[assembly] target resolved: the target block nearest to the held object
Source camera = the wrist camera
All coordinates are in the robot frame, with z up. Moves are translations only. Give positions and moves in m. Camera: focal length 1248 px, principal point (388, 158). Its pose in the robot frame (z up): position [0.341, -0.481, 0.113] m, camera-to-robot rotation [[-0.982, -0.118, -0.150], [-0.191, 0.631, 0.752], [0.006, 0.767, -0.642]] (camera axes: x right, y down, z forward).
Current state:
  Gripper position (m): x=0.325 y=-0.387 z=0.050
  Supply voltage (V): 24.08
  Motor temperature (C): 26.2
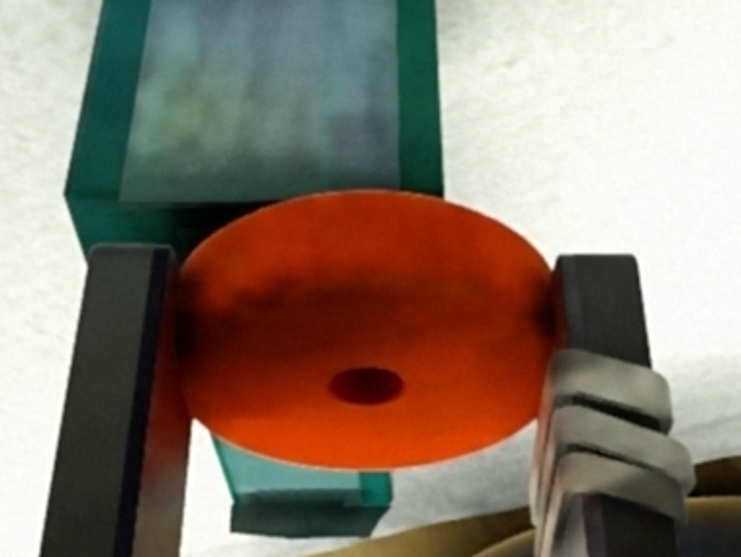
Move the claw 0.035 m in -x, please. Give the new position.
x=0.290 y=-0.387 z=0.050
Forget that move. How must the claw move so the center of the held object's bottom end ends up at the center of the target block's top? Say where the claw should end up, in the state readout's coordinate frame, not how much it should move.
x=0.334 y=-0.382 z=0.045
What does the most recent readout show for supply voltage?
24.08 V
